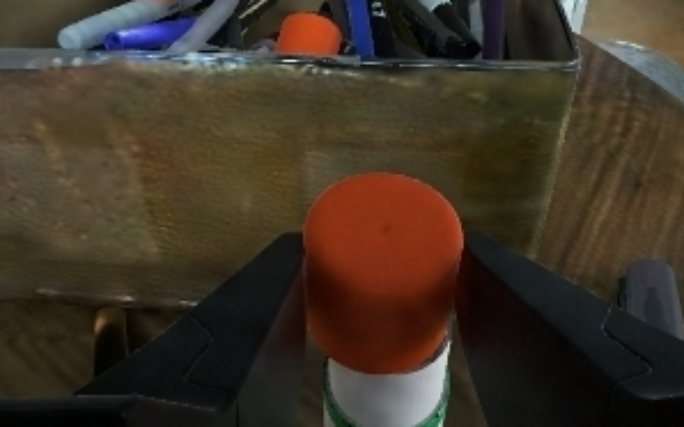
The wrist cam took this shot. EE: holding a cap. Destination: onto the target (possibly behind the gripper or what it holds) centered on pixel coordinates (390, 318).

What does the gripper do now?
Swing the cap's rear end 3° away from the viewer, pivoting on its bottom. Shift the cap 2 mm to the right. Then push it straight on.
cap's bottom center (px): (377, 308)
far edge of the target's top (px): (392, 269)
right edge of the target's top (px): (453, 323)
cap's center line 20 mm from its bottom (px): (382, 238)
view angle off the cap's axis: 33°
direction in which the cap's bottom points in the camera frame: [-0.02, 0.75, 0.67]
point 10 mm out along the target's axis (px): (392, 283)
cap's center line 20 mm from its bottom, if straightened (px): (381, 233)
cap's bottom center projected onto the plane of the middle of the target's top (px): (376, 316)
